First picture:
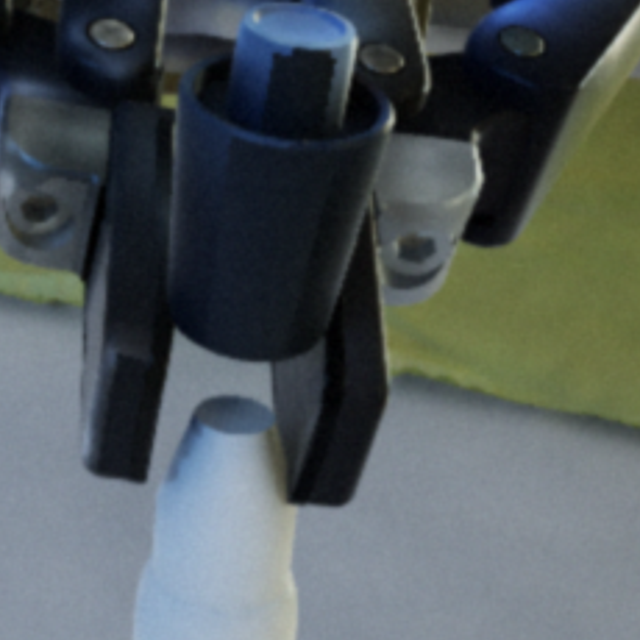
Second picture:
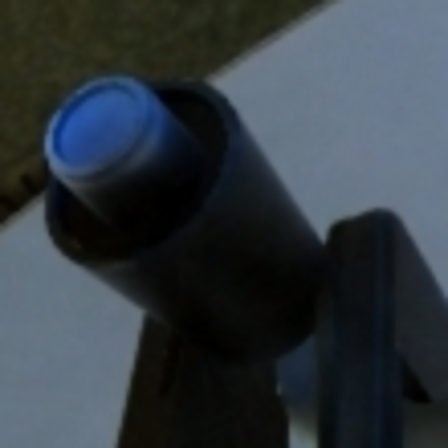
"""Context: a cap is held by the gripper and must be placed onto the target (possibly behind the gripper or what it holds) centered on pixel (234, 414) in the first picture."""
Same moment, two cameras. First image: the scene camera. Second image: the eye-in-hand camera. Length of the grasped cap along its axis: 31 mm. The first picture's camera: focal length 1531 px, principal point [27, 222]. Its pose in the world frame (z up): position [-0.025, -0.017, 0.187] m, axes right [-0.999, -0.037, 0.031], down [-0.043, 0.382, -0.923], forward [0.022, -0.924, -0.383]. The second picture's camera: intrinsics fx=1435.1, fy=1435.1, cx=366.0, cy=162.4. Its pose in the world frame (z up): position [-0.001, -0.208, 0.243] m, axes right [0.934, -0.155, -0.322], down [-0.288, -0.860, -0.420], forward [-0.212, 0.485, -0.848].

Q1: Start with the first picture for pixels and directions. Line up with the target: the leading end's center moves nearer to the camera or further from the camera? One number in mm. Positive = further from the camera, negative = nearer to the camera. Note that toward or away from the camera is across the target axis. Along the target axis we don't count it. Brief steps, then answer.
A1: The first picture: leading end at [245, 316], target at [234, 414]
The second picture: leading end at [263, 296], target at [311, 364]
Let g be the gap along the axis, d the offset away from the first picture's camera, and s the offset to the right in the first picture
s ≈ 0.1 mm
In the first picture it looks 9.4 mm out along the axis: 0.87 g + 0.49 d = 9.4
In the second picture it looks 7.7 mm out along the axis: 0.46 g - 0.62 d + 0.63 s = 7.7
Solving: g = 12.5 mm, d = -3.0 mm
=> 3.0
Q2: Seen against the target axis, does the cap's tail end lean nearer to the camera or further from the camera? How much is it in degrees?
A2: Nearer, 8 degrees
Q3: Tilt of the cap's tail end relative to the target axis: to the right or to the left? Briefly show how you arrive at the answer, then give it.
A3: Leading end at [245, 316]
30 mm back along its center line: [298, 29]
If it were straight, that would be at [274, 11]
The difference has a component of 25.4 px to the right
At about 11.61 px/mm, that's 25.4 / 11.61 = 2.2 mm
Its tail end leans asin(2.2 / 30) = 4° that way, so its leading end points to the left
=> Right
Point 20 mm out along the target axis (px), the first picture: [252, 232]
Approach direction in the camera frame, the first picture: [-0.03, 0.92, 0.38]
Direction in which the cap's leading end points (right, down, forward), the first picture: [-0.08, 0.85, 0.51]
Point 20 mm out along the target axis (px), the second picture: [233, 298]
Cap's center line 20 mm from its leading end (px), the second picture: [160, 190]
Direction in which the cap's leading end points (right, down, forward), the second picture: [0.39, 0.53, 0.76]
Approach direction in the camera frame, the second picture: [0.32, 0.42, 0.85]
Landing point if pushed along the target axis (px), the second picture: [309, 337]
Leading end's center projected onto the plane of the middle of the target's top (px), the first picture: [234, 429]
